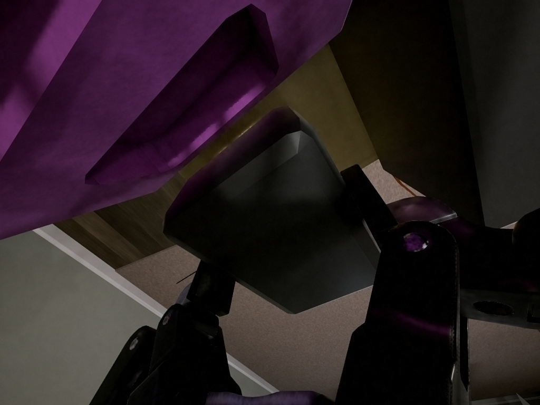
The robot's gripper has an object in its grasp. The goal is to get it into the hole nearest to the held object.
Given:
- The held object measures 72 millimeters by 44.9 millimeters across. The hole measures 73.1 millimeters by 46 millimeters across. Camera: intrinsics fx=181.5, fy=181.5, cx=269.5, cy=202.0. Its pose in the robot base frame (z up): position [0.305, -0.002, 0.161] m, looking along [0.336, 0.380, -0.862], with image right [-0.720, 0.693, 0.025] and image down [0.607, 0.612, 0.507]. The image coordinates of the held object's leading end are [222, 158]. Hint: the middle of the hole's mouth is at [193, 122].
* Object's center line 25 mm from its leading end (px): [258, 197]
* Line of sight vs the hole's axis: 68°
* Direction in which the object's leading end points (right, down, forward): [-0.59, -0.64, -0.49]
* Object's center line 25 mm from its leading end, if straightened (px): [256, 205]
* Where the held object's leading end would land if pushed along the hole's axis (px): [199, 128]
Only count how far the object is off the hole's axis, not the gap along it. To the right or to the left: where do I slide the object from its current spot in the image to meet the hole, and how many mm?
To the left, 0.6 mm
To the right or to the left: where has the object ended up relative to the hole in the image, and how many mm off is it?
To the right, 0.6 mm
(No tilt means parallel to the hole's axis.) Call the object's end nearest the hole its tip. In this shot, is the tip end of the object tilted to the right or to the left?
It's tilted to the left.
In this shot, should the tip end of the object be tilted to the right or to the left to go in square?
It should be tilted to the right.
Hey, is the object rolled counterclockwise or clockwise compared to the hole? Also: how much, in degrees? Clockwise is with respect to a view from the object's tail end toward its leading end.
1° counterclockwise
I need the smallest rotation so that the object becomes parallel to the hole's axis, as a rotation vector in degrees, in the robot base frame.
[21, -3, 0]
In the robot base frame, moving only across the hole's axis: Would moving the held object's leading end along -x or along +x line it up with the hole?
-x
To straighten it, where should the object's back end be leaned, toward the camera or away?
It should be leaned toward the camera.
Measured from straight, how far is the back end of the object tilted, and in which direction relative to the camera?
20°, away from the camera
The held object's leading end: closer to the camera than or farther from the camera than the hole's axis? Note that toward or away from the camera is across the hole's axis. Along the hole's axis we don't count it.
Farther
